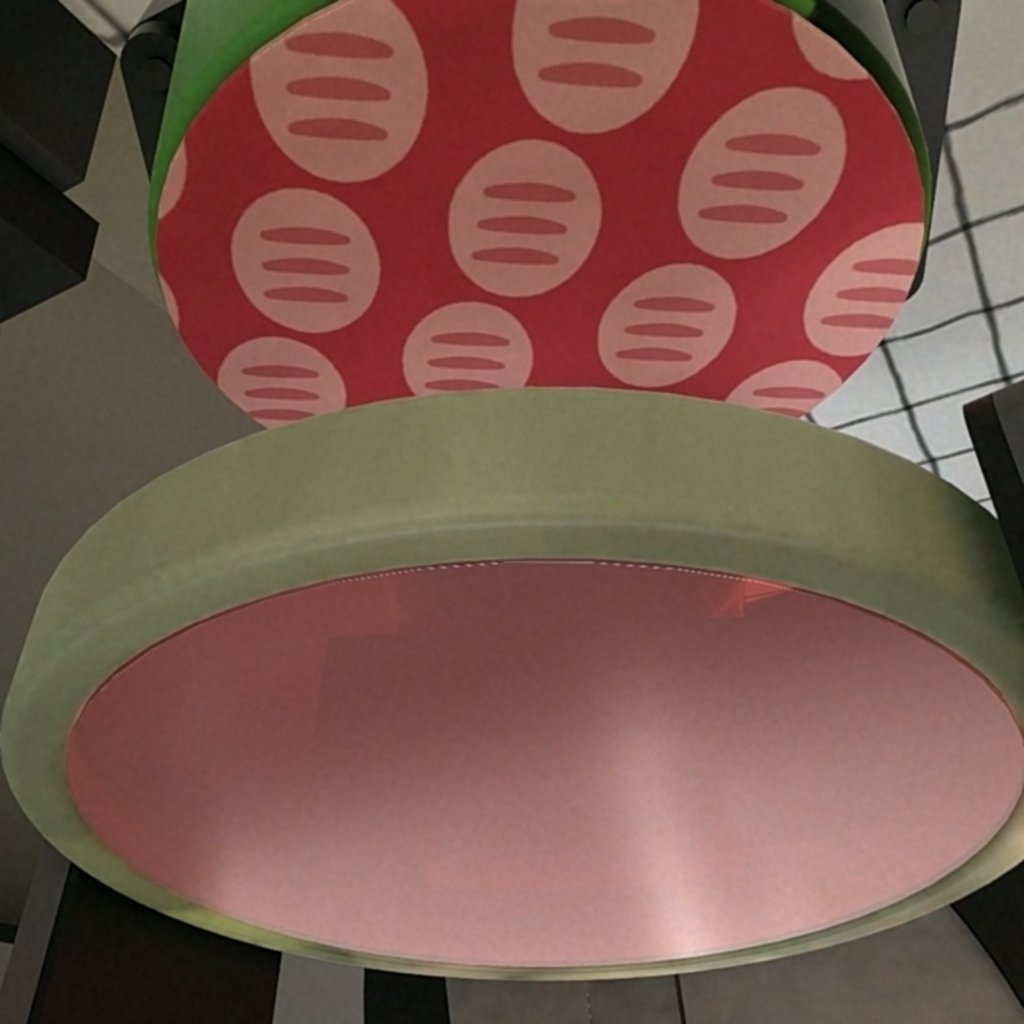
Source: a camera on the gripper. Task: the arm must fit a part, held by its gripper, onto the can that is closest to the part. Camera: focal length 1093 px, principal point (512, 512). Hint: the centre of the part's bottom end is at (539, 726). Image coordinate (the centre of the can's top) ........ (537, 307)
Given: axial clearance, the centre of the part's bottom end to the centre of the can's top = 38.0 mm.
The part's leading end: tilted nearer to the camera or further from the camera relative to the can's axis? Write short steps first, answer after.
Leading end at (539, 726)
10 mm back along its center line: (539, 859)
If it were straight, that would be at (543, 865)
The difference has a component of 4.8 px nearer to the camera
At about 3.45 px/mm, that's 4.8 / 3.45 = 1.4 mm
Its tail end leans asin(1.4 / 10) = 8° that way, so its leading end points further from the camera
Answer: further

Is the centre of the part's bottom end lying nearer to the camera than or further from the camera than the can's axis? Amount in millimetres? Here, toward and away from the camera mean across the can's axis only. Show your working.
Leading end at (539, 726), can at (537, 307)
Gap along the axis ≈ 38.0 mm
Pushed straight on, it lands at (526, 328)
Its miss has a component of 20.3 px further from the camera
Scale that way ≈ 7.34 px/mm
Offset = 20.3 / 7.34 = 2.8 mm
Answer: further, 2.8 mm

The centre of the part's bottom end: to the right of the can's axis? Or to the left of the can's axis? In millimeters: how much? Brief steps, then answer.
Leading end at (539, 726), can at (537, 307)
Gap along the axis ≈ 38.0 mm
Pushed straight on, it lands at (526, 328)
Its miss has a component of 11.6 px to the left
Scale that way ≈ 11.06 px/mm
Offset = 11.6 / 11.06 = 1.0 mm
Answer: left, 1.0 mm

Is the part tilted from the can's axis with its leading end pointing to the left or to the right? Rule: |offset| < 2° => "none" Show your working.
Leading end at (539, 726)
10 mm back along its center line: (539, 859)
If it were straight, that would be at (543, 865)
The difference has a component of 3.4 px to the left
At about 14.6 px/mm, that's 3.4 / 14.6 = 0.2 mm
Its tail end leans asin(0.2 / 10) = 1° that way, so its leading end points to the right
Answer: none

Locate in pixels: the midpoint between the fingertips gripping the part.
(531, 656)

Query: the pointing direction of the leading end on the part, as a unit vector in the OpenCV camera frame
[0.01, -0.78, 0.63]
